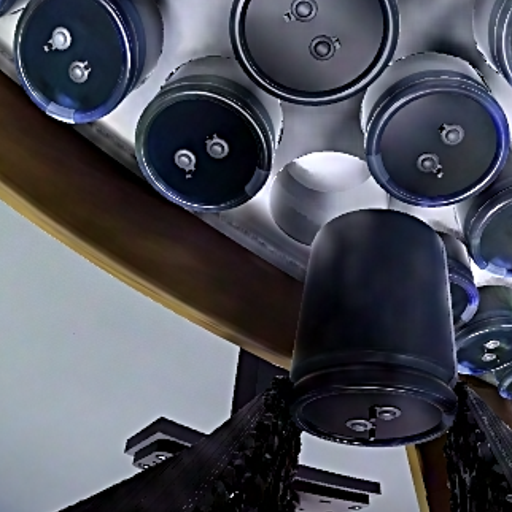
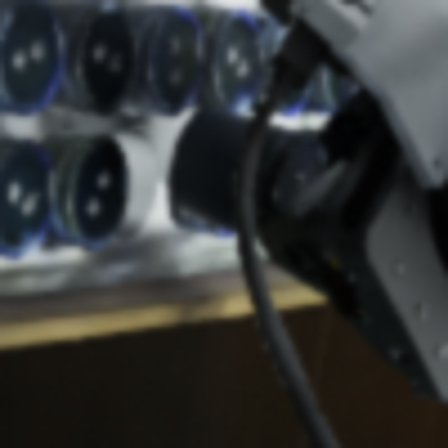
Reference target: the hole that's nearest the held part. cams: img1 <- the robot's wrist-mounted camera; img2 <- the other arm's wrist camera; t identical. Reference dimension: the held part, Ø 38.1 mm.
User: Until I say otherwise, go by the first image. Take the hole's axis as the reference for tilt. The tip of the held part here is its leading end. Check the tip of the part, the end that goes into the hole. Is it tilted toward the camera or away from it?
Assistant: Toward the camera
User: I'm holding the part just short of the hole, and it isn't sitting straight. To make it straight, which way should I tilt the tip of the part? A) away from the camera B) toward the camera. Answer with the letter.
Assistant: A
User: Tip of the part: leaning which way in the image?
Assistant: Right
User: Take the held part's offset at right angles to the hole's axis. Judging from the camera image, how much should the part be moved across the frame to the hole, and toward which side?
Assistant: 14.7 mm toward the left
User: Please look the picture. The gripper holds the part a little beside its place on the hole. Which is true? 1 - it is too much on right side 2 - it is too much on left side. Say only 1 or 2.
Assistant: 1
